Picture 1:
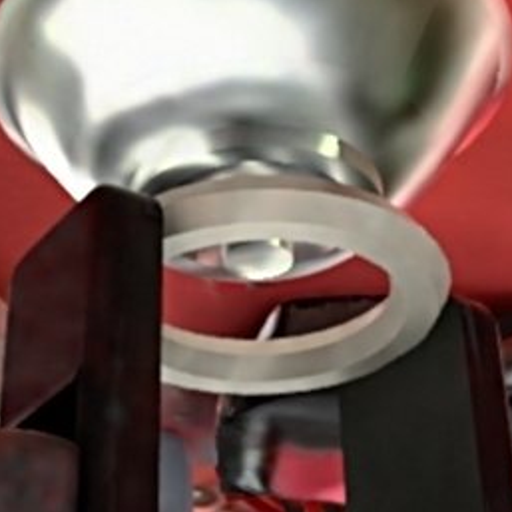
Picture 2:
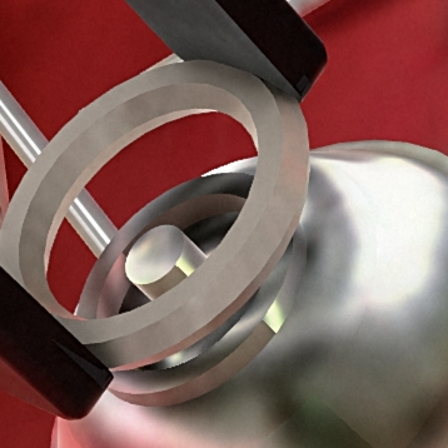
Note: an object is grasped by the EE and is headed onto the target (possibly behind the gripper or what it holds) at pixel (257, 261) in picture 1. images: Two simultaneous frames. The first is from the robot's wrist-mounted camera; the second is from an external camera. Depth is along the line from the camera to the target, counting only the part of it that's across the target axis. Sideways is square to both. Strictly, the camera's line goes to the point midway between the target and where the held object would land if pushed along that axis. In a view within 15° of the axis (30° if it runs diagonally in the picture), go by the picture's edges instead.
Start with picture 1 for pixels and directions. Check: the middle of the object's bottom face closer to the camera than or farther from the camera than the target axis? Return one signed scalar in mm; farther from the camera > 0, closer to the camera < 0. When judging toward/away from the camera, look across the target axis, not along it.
-3.9
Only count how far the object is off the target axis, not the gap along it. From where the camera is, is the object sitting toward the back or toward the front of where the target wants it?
front
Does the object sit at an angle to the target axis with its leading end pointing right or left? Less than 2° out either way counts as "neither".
neither
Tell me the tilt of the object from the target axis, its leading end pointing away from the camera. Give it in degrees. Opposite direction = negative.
+1.1
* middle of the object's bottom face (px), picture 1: (259, 273)
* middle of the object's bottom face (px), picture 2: (163, 227)
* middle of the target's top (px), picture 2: (154, 254)
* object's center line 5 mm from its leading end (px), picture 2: (139, 202)
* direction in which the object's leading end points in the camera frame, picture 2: [0.54, 0.53, 0.66]
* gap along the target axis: 3.8 mm
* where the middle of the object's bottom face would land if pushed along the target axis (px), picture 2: (182, 245)
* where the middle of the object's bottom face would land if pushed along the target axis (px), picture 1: (258, 243)
